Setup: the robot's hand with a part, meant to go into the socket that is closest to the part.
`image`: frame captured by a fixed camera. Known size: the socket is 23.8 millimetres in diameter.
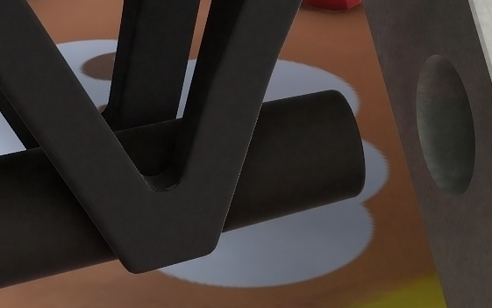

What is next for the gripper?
Tilt the part's tail end 4° up in the image and 4° towards the camera, pivoting on its leading end. Then guide it straight in.
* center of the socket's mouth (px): [444, 126]
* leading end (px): [347, 142]
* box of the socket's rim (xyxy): [416, 54, 475, 197]
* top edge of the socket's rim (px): [434, 54]
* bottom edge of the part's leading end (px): [359, 196]
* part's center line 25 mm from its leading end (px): [201, 176]
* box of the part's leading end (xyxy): [328, 88, 367, 196]
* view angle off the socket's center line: 67°
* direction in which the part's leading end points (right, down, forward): [0.93, -0.23, 0.28]
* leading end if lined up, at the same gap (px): [348, 141]
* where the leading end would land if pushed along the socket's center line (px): [444, 127]
